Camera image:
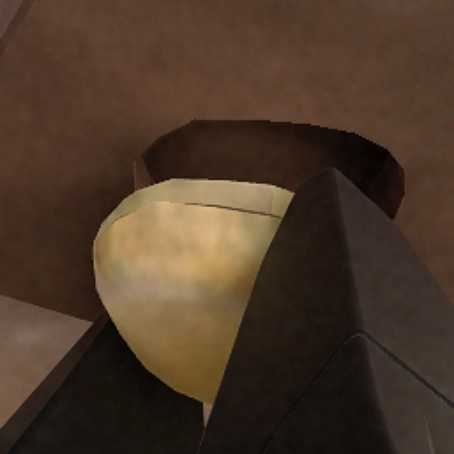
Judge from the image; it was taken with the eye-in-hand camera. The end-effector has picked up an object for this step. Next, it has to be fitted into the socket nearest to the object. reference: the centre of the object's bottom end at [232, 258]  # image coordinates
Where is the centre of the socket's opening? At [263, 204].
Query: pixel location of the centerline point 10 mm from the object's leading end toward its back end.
[227, 335]
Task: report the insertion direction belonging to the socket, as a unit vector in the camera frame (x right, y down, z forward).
[-0.07, -0.73, 0.68]
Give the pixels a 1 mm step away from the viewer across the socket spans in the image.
6.1
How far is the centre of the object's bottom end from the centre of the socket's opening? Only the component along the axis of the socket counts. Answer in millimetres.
6.6 mm
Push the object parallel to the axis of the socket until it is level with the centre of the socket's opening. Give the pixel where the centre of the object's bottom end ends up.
[228, 210]
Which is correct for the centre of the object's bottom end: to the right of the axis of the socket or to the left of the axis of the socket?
Left
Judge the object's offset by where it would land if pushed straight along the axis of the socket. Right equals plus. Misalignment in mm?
-3.8 mm
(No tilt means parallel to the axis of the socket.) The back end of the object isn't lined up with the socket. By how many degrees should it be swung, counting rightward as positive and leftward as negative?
+5.7°
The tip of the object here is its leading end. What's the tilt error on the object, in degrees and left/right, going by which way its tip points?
5.7° right
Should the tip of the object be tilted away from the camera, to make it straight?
No
